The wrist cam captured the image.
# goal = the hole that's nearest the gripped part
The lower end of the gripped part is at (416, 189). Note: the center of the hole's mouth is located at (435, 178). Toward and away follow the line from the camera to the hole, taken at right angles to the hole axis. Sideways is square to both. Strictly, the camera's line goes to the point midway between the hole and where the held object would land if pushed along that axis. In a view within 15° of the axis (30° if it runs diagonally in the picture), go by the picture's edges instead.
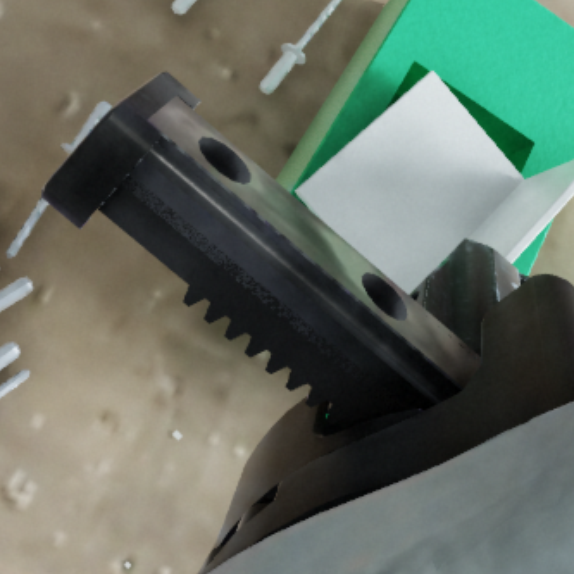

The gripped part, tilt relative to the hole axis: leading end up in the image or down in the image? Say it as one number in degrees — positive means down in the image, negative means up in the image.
-1
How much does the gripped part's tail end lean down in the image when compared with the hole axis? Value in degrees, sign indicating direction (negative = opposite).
+1
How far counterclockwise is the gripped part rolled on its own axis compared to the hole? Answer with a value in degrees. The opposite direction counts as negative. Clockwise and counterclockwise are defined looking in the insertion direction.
-17
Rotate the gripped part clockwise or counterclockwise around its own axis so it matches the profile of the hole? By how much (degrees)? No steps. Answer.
counterclockwise, 17°
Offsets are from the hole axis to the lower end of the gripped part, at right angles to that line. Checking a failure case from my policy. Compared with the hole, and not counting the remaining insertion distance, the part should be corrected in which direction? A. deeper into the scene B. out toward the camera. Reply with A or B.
A
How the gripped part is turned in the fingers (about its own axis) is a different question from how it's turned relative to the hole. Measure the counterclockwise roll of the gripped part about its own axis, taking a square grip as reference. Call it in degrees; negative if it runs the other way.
-10
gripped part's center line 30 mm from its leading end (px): (477, 159)
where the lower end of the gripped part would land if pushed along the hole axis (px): (409, 193)
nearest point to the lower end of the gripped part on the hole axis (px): (442, 174)
